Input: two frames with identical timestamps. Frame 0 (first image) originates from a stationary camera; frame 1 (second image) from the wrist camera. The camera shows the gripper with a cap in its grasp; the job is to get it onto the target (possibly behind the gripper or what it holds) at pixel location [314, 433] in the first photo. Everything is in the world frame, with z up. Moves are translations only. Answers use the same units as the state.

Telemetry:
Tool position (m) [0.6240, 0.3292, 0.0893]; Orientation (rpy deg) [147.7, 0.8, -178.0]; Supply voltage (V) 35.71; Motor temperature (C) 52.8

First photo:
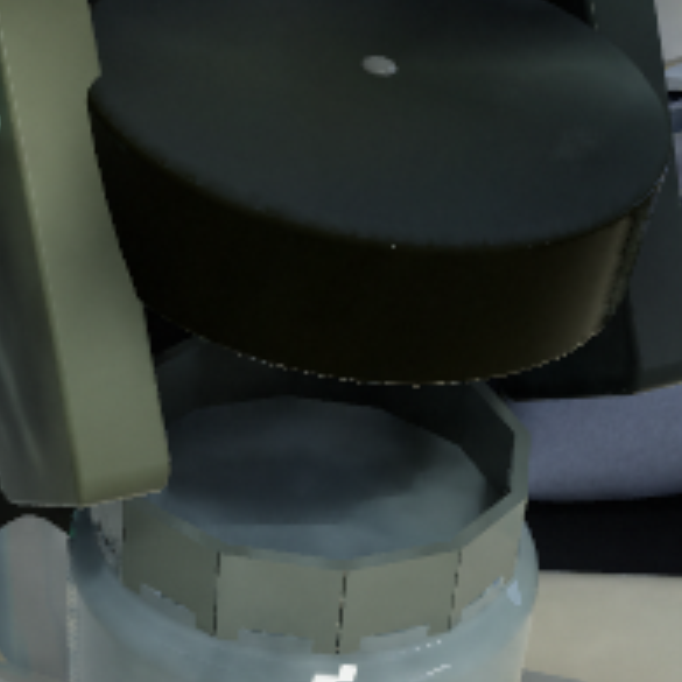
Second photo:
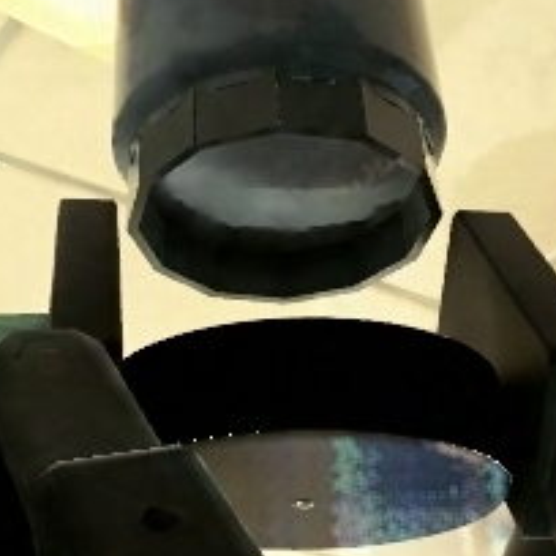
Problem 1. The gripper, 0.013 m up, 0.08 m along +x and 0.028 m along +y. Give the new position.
[0.7040, 0.3572, 0.1023]

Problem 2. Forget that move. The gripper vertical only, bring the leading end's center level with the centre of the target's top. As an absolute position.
[0.6240, 0.3292, 0.0675]
